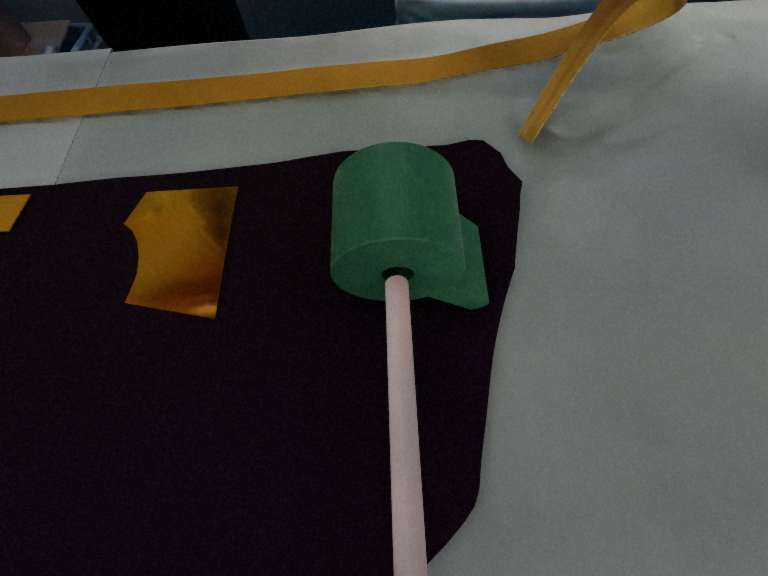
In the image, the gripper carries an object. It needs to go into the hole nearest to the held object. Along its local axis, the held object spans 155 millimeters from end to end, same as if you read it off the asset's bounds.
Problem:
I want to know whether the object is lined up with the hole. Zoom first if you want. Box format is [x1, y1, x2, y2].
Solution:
[340, 240, 440, 340]
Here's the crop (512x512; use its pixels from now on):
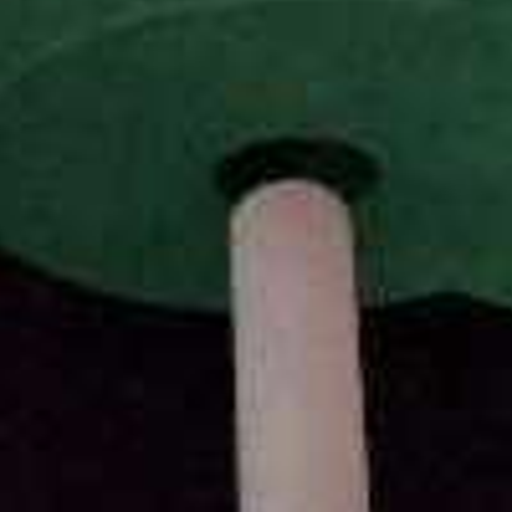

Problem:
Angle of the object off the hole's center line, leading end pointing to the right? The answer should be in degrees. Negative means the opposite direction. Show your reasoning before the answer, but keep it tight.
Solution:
Leading end at x=289, y=207
10 mm back along its center line: x=295, y=326
If it were straight, that would be at x=295, y=334
The difference has a component of 0.5 px to the right
At about 14.23 px/mm, that's 0.5 / 14.23 = 0.0 mm
Its back end leans asin(0.0 / 10) = 0° that way
=> 0

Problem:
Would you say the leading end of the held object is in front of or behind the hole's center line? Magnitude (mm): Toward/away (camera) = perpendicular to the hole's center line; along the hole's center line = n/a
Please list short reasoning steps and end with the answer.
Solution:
Leading end at x=289, y=207, hole at x=295, y=177
Gap along the axis ≈ 2.3 mm
Pushed straight in, it lands at x=288, y=179
Its miss has a component of 0.9 px away from the viewer
Scale that way ≈ 6.27 px/mm
Offset = 0.9 / 6.27 = 0.1 mm
=> Behind, 0.1 mm

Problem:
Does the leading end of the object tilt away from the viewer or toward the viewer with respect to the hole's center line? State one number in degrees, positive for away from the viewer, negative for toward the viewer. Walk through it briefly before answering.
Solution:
If it were straight, the object would be seen about 64° from end-on
It's seen about 56° from end-on
Its back end leans 64 - 56 = 8° toward the viewer, so its leading end points away from the viewer
=> +8
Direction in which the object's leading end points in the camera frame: [-0.02, -0.84, 0.54]
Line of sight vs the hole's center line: 63°
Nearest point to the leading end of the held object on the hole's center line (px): x=296, y=206
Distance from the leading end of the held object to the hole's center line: 0.5 mm
